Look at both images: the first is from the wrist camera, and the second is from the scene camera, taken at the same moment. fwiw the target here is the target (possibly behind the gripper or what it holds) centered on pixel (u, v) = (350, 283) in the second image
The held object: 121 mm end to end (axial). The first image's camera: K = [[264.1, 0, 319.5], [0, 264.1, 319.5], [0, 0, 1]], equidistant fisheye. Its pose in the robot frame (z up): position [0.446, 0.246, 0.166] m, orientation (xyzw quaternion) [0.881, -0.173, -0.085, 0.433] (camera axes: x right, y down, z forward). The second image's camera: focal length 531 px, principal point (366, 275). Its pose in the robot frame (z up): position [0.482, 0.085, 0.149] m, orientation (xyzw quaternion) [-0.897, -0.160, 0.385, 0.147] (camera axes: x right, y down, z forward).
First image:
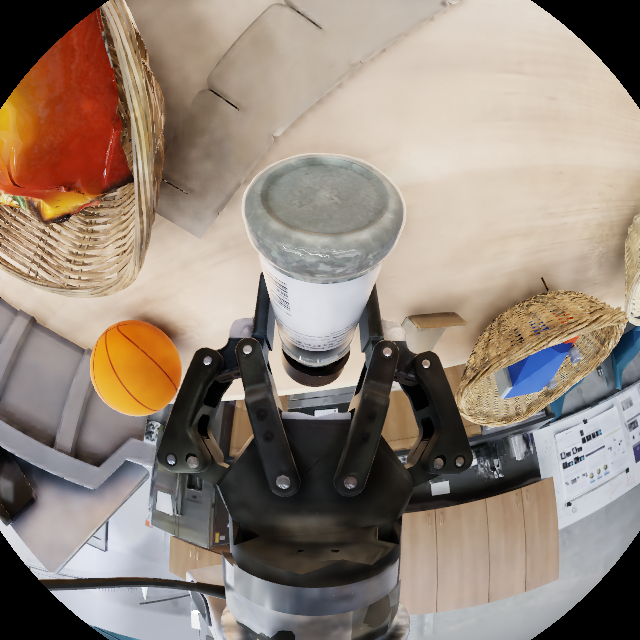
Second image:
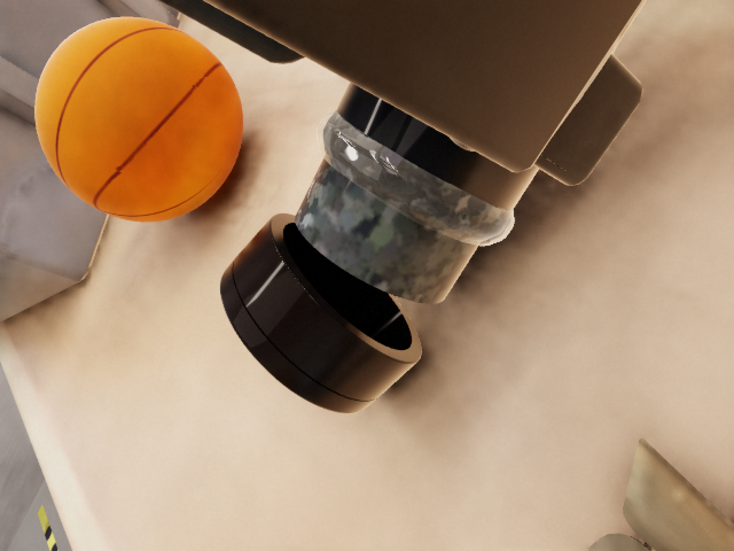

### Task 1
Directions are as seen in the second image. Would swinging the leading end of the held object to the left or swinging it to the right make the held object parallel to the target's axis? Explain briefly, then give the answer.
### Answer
Leading end at (372, 253)
30 mm back along its center line: (434, 142)
If it were straight, that would be at (461, 162)
The difference has a component of 33.0 px to the left
At about 4.4 px/mm, that's 33.0 / 4.4 = 7.5 mm
Its rear end leans asin(7.5 / 30) = 14° that way, so its leading end points to the right
=> left
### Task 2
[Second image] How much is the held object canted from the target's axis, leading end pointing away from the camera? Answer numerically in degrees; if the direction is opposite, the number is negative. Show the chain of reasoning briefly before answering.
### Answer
If it were straight, the held object would be seen about 77° from end-on
It's seen about 73° from end-on
Its rear end leans 77 - 73 = 4° nearer to the camera, so its leading end points further from the camera
=> 4
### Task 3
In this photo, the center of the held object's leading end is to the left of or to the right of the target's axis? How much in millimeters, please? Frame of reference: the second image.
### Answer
left, 1.4 mm
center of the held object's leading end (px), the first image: (315, 337)
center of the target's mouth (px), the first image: (316, 344)
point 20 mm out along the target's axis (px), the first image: (320, 328)
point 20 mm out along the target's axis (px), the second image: (407, 226)
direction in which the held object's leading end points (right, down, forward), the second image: [-0.47, 0.82, 0.33]
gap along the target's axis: 9.0 mm
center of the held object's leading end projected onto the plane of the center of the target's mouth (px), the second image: (347, 278)
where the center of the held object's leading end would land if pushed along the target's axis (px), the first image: (313, 344)
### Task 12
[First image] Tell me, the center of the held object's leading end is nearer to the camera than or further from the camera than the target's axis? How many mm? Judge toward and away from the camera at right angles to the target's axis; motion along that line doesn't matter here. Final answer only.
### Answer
nearer, 0.5 mm
